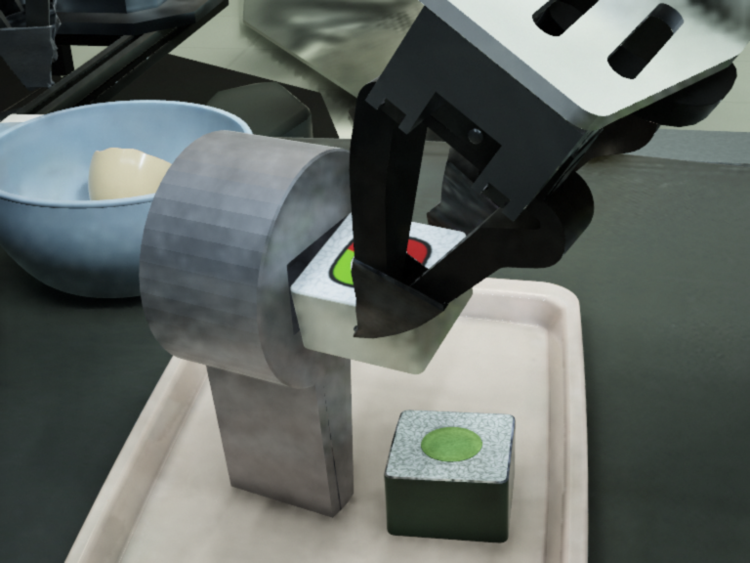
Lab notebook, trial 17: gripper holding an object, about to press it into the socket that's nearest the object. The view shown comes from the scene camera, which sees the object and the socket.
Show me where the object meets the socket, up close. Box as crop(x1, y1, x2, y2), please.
crop(190, 170, 420, 400)
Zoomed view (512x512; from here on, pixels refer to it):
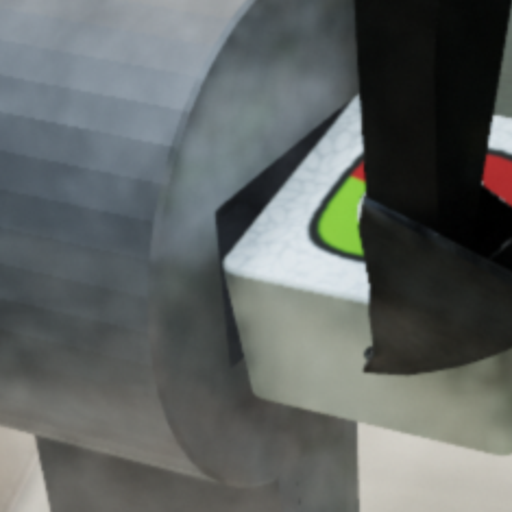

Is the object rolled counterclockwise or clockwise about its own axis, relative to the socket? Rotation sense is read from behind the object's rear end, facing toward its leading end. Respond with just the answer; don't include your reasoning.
counterclockwise

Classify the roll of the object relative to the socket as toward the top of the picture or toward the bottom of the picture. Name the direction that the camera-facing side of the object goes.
down

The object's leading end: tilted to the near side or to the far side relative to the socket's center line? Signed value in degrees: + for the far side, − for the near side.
-1

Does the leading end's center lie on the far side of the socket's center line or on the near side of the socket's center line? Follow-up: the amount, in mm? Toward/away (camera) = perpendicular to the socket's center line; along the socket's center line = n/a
near side, 0.8 mm

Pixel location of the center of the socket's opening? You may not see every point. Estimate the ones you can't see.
(302, 222)

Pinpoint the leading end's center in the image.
(303, 239)

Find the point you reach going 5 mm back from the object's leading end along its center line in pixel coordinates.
(337, 246)

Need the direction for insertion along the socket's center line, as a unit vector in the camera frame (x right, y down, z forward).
[-0.88, -0.18, 0.44]

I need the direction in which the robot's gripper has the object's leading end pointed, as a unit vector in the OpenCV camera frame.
[-0.88, -0.19, 0.43]

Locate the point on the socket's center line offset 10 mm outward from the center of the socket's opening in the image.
(370, 237)

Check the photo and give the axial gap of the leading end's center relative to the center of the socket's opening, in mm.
1.1 mm

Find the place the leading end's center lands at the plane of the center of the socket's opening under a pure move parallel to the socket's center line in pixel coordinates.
(295, 237)
